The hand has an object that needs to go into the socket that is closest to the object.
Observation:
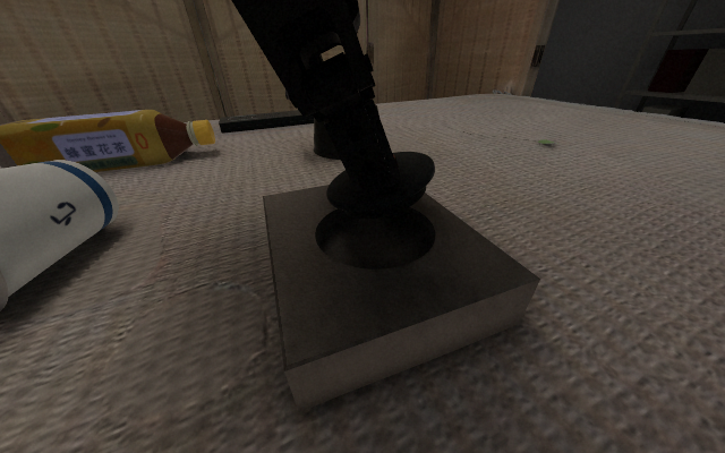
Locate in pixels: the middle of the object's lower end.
(383, 194)
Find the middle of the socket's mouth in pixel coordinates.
(374, 228)
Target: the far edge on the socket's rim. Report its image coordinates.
(375, 201)
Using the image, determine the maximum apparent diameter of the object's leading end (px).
86 px
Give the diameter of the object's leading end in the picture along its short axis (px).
39 px
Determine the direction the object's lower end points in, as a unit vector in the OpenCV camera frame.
[0.30, 0.79, 0.53]
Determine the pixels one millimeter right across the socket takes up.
1.9
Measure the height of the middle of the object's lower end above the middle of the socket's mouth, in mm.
10.1 mm
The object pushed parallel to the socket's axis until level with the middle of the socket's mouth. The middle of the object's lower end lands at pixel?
(383, 209)
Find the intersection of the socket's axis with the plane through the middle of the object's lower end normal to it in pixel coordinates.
(374, 212)
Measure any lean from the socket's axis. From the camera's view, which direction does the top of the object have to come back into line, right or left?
Right
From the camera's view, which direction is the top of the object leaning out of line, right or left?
Left
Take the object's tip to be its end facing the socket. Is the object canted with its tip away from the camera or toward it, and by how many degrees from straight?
Tip away from the camera, 2°
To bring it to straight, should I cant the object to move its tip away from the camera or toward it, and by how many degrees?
Tip toward the camera, 2°
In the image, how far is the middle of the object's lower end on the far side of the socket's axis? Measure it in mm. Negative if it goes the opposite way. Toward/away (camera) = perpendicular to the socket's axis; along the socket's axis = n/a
20.4
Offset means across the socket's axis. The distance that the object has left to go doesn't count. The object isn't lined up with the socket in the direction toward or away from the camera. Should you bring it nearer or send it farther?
Nearer
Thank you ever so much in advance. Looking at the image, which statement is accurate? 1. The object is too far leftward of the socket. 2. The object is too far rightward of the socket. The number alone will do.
2
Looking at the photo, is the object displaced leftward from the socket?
No
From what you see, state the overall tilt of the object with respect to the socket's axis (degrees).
16°
